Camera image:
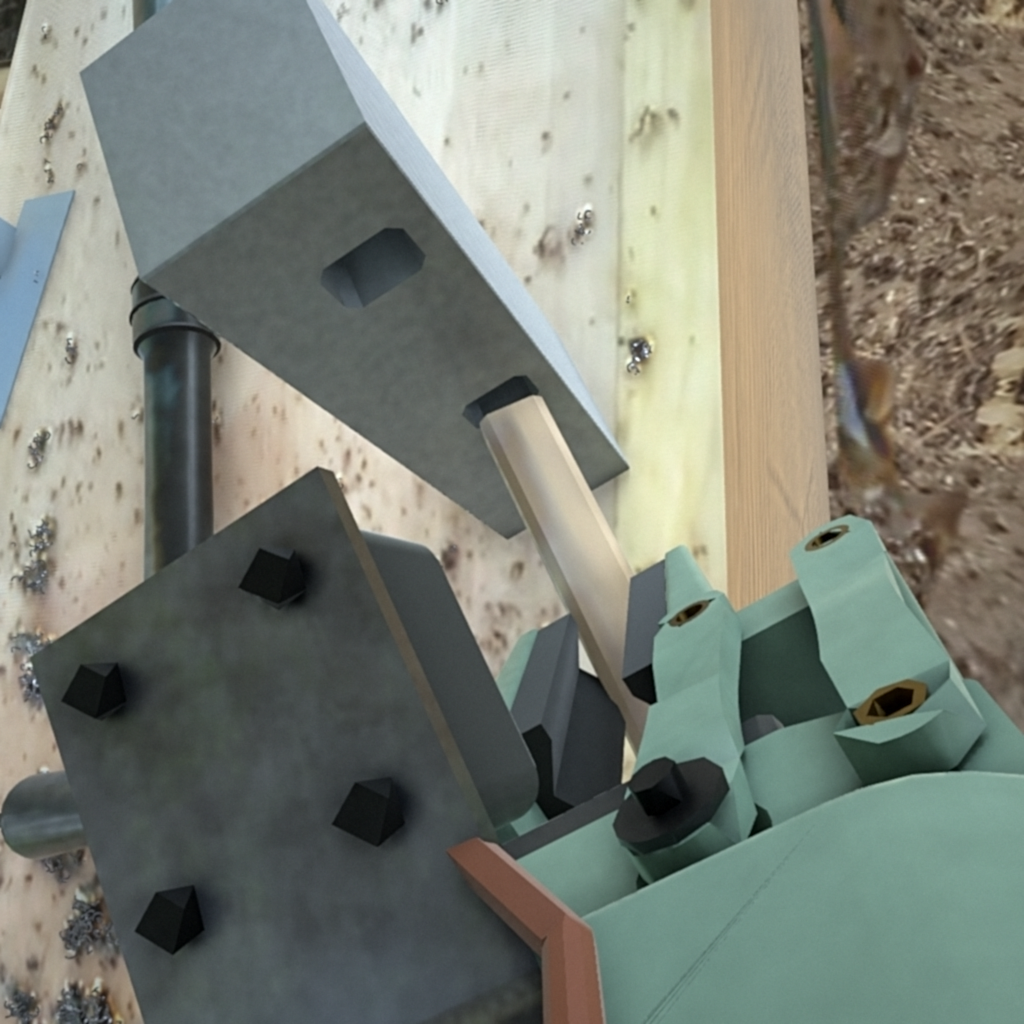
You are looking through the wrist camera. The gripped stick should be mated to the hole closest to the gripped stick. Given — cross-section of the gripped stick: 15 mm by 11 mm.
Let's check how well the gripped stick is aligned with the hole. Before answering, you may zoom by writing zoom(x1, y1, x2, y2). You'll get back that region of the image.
zoom(290, 260, 660, 630)
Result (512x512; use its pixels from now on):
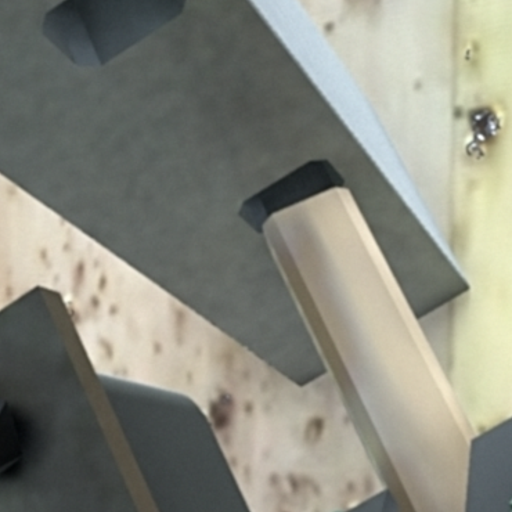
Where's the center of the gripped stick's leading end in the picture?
(307, 218)
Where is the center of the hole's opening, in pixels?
(291, 197)
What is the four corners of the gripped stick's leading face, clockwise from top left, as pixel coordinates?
(260, 219), (346, 182), (352, 217), (269, 252)
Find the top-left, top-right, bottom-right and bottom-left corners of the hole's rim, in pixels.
(231, 208), (322, 152), (350, 186), (263, 238)
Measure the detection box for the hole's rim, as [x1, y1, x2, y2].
[231, 152, 350, 238]
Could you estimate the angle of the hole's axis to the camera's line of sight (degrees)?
58
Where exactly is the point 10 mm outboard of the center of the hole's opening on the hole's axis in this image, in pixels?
(314, 244)
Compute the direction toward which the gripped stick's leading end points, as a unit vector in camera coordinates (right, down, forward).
[-0.39, -0.82, 0.42]
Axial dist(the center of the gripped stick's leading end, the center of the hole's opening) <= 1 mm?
no
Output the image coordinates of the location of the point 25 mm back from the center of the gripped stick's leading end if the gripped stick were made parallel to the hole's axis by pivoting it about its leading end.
(369, 344)
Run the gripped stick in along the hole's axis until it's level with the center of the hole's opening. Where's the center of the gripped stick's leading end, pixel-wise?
(291, 184)
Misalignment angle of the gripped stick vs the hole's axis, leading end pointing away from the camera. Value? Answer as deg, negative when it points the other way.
0
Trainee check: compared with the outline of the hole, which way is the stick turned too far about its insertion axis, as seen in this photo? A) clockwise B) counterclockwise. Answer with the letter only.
A
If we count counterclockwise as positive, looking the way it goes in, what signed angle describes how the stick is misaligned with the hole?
-16°
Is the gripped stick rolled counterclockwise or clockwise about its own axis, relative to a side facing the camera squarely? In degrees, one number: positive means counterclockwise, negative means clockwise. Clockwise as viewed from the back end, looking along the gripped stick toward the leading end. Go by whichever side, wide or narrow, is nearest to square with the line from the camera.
-7
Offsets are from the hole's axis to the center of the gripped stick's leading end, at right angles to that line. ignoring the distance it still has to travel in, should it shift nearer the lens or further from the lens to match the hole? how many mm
further from the lens, 3.7 mm
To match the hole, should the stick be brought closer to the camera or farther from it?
Farther
